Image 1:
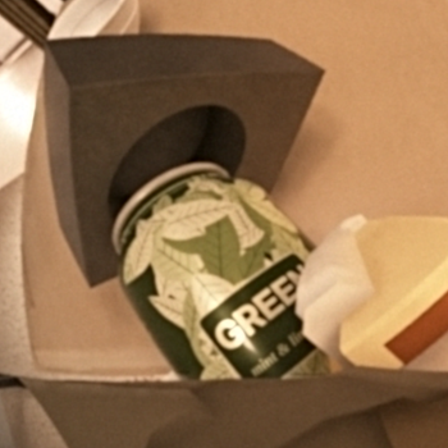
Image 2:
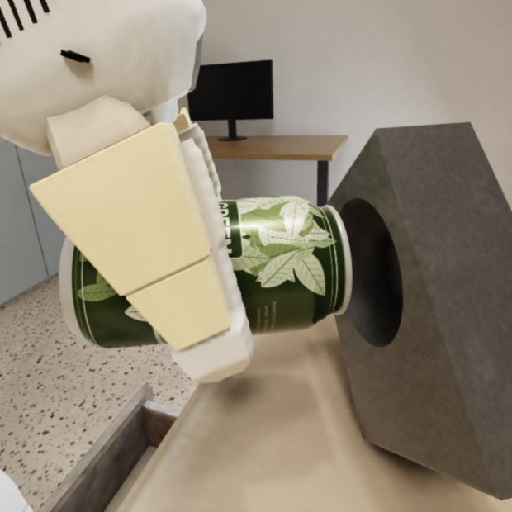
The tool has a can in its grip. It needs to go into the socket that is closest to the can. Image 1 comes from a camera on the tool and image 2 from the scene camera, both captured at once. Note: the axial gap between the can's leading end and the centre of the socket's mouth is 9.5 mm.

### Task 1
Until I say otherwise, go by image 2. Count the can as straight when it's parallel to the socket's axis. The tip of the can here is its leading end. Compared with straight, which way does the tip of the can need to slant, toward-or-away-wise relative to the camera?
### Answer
Away from the camera

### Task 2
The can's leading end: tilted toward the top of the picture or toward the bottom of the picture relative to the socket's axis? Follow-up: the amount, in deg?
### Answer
2° down

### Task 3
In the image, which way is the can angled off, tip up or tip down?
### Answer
Tip down

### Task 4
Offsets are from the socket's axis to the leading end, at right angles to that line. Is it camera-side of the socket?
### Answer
No.

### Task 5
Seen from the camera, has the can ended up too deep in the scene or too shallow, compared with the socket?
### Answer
Too deep
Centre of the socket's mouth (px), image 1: [183, 178]
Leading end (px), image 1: [174, 215]
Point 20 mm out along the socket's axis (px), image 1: [212, 209]
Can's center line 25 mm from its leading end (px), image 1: [208, 262]
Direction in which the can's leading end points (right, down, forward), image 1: [-0.64, -0.63, 0.44]
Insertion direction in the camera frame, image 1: [-0.68, -0.59, 0.43]
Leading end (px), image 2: [332, 258]
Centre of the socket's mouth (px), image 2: [361, 270]
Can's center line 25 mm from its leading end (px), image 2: [283, 262]
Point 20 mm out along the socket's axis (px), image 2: [321, 275]
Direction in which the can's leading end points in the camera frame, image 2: [0.99, -0.06, 0.08]
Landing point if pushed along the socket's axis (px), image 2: [350, 256]
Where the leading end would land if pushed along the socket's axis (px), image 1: [161, 199]
